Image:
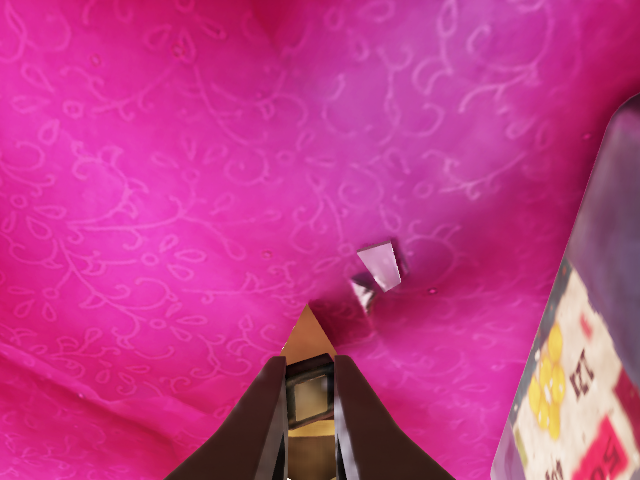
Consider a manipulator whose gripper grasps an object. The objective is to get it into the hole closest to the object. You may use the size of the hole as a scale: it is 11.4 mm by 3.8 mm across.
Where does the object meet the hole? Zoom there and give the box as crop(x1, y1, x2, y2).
crop(240, 350, 360, 470)
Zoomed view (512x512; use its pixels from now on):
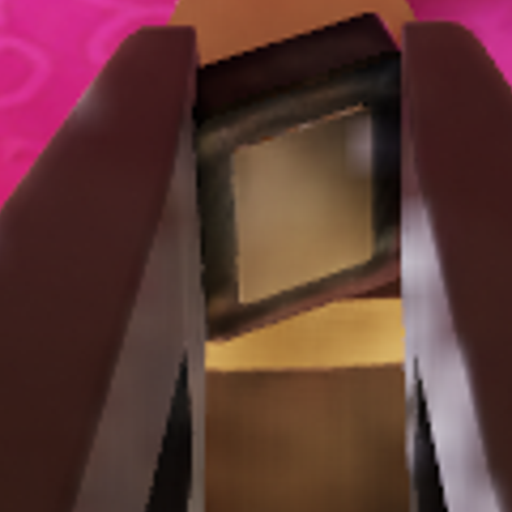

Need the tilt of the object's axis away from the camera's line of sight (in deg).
40

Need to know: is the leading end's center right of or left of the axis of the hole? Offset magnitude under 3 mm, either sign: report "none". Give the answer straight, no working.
none

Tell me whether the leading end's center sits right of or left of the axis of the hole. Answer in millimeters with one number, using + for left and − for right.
0.2

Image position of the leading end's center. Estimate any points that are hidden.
[296, 293]

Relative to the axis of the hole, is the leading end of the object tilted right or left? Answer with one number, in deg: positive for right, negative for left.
0

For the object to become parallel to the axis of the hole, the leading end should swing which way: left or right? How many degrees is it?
0 degrees

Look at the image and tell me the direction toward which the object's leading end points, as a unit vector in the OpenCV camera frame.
[0.01, 0.84, 0.55]

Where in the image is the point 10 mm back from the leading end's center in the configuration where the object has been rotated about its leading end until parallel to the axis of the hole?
[293, 154]

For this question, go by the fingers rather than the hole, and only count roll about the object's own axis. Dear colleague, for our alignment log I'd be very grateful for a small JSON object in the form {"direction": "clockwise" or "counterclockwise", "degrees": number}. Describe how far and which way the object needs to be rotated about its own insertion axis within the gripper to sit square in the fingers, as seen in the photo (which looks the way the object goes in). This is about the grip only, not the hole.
{"direction": "clockwise", "degrees": 23}

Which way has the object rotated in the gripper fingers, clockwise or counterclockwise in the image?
Counterclockwise

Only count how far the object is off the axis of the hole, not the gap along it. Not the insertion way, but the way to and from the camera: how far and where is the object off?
0.7 mm too far from the camera

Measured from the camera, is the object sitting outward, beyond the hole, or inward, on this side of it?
Outward

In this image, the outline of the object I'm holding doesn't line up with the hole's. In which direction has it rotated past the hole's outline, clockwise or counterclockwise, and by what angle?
Counterclockwise, 21°.

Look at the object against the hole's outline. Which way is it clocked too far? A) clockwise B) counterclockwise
B

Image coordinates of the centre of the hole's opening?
[301, 334]

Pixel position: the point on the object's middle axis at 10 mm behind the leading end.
[291, 151]

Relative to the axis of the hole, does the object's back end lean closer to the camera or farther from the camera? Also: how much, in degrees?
1 degree farther

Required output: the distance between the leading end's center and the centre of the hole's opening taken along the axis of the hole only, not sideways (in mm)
2.2

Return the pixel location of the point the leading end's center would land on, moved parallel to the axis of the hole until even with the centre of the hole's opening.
[296, 322]
